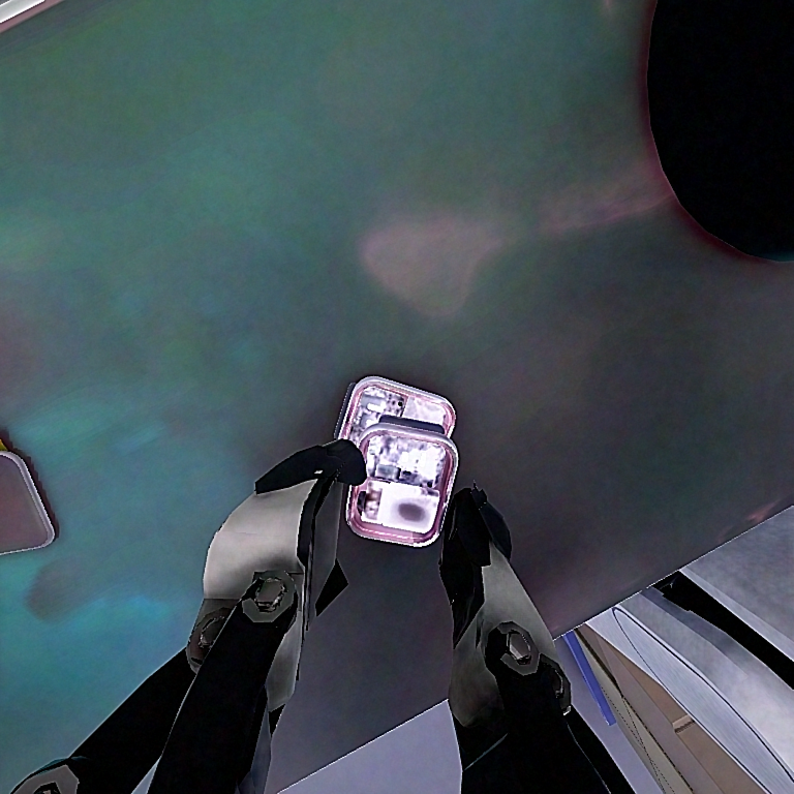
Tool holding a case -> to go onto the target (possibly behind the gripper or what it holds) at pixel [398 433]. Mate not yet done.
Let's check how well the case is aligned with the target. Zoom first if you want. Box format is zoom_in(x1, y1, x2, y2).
zoom_in(280, 300, 550, 570)
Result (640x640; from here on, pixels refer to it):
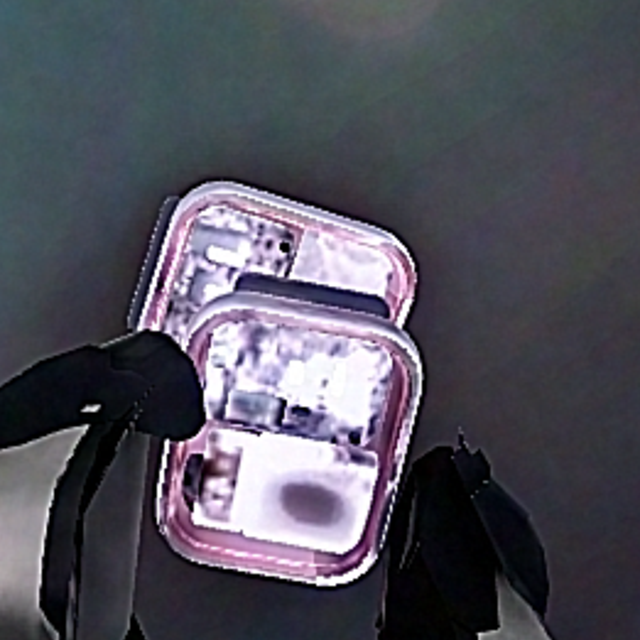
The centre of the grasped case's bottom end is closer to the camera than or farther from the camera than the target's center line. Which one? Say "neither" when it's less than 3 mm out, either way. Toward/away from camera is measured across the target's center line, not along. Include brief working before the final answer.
Leading end at (286,415), target at (280,316)
Gap along the axis ≈ 4.0 mm
Pushed straight on, it lands at (283,405)
Its miss has a component of 85.3 px farther from the camera
Scale that way ≈ 5.25 px/mm
Offset = 85.3 / 5.25 = 16.2 mm
=> farther
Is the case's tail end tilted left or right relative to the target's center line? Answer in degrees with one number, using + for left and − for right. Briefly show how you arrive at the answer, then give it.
Leading end at (286,415)
10 mm back along its center line: (285,445)
If it were straight, that would be at (294,445)
The difference has a component of 8.5 px left
At about 6.28 px/mm, that's 8.5 / 6.28 = 1.4 mm
Its tail end leans asin(1.4 / 10) = 8° that way, so its leading end points right
=> 8
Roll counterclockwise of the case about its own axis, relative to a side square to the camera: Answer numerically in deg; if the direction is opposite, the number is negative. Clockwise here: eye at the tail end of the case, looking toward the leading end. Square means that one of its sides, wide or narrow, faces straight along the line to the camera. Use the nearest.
-10
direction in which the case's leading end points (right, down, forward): [0.02, -0.21, 0.98]
